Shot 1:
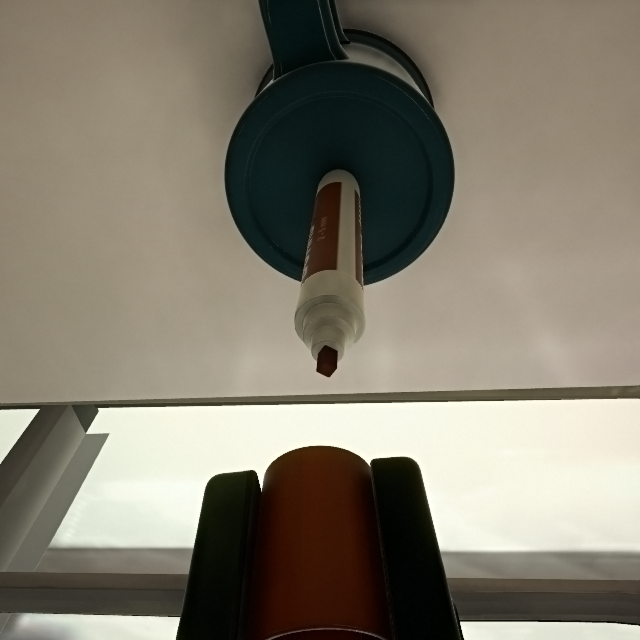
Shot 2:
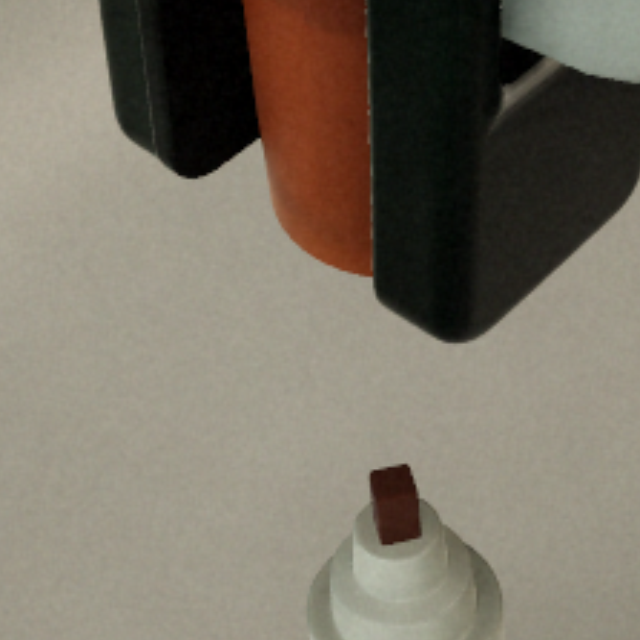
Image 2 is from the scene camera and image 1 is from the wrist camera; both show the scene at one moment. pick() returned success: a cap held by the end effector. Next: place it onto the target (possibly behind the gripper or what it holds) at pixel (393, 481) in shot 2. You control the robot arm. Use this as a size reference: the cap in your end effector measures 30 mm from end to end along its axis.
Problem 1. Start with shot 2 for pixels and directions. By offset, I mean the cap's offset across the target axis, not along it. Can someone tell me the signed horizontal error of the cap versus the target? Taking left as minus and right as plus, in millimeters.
+2 mm

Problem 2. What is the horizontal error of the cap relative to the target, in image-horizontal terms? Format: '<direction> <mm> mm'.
right 2 mm

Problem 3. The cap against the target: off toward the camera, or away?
away

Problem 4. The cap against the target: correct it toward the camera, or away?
toward the camera

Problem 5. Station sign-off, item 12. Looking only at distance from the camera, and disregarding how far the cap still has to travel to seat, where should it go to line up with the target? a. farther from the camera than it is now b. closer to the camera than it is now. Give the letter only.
b

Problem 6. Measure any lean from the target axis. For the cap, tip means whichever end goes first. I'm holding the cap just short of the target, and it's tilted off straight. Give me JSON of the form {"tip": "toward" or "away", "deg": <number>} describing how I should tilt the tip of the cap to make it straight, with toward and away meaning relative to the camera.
{"tip": "toward", "deg": 4.1}

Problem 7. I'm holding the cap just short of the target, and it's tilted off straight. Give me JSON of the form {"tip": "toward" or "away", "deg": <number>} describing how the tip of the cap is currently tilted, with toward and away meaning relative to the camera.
{"tip": "away", "deg": 4.1}

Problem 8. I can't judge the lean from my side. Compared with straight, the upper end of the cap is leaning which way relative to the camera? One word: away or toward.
toward

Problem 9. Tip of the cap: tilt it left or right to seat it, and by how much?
Right by 2.1°
